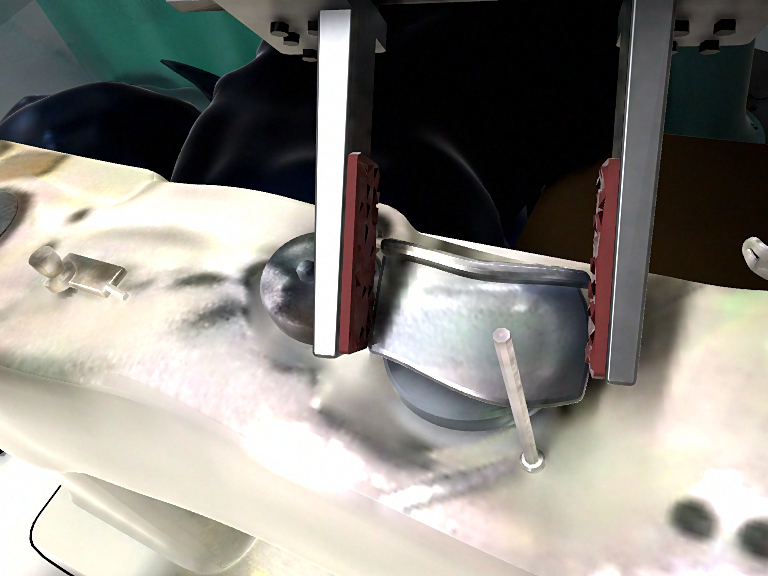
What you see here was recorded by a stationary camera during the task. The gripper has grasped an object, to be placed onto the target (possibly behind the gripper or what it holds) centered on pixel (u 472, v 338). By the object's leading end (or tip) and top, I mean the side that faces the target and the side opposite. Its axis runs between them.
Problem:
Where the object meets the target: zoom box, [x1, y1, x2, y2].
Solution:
[310, 150, 660, 500]
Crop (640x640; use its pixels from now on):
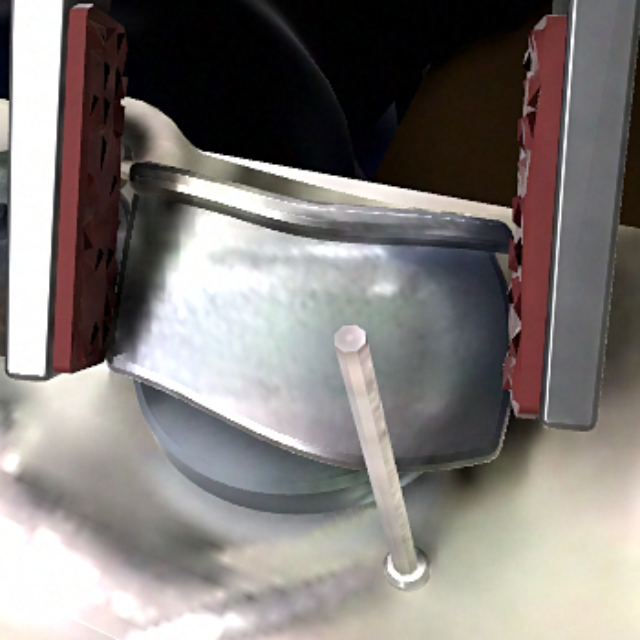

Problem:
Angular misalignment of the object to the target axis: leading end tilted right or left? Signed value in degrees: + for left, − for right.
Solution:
3

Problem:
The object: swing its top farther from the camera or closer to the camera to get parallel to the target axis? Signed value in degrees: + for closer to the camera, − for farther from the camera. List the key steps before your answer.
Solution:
Leading end at x=297, y=321
10 mm back along its center line: x=292, y=282
If it were straight, that would be at x=284, y=270
The difference has a component of 13.0 px closer to the camera
At about 7.05 px/mm, that's 13.0 / 7.05 = 1.8 mm
Its top leans asin(1.8 / 10) = 10° that way, so its leading end points farther from the camera
Answer: -10
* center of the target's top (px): x=297, y=345
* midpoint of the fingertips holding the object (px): x=293, y=382
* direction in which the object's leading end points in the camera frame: [0.17, 0.48, 0.86]
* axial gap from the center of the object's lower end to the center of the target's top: 4.8 mm
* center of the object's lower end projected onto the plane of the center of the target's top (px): x=303, y=344
